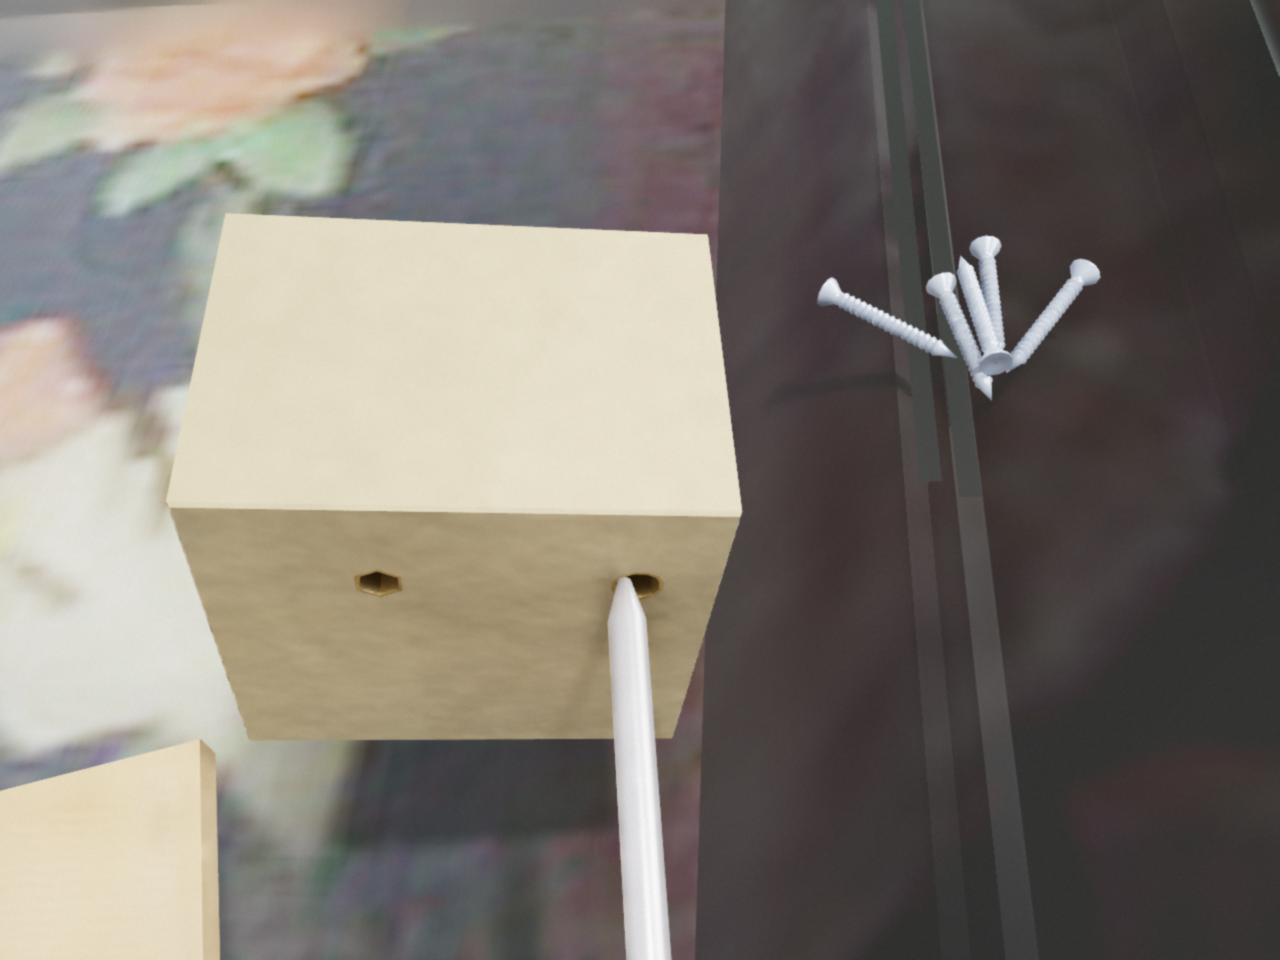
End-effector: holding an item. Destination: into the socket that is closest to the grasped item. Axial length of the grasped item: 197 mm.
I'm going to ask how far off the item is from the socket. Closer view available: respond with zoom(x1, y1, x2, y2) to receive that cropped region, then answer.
zoom(470, 490, 760, 780)
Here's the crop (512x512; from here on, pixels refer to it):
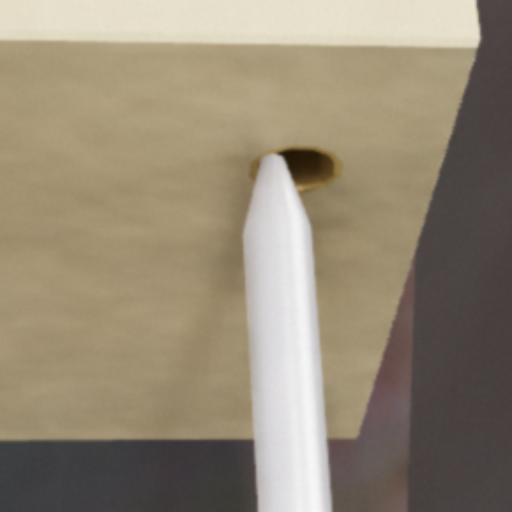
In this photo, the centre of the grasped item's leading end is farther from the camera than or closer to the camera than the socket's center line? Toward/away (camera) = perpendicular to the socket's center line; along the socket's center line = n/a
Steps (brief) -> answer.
Leading end at [272, 159], socket at [296, 169]
Gap along the axis ≈ 0.9 mm
Pushed straight in, it lands at [271, 149]
Its miss has a component of 21.4 px closer to the camera
Scale that way ≈ 6.68 px/mm
Offset = 21.4 / 6.68 = 3.2 mm
Answer: Closer
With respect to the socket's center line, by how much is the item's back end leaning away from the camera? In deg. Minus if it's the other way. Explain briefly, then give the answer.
Leading end at [272, 159]
20 mm back along its center line: [287, 407]
If it were straight, that would be at [285, 399]
The difference has a component of 8.3 px farther from the camera
At about 5.97 px/mm, that's 8.3 / 5.97 = 1.4 mm
Its back end leans asin(1.4 / 20) = 4° that way, so its leading end points closer to the camera
Answer: 4
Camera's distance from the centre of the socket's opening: 17.2 cm
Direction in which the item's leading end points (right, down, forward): [-0.06, -0.85, 0.53]
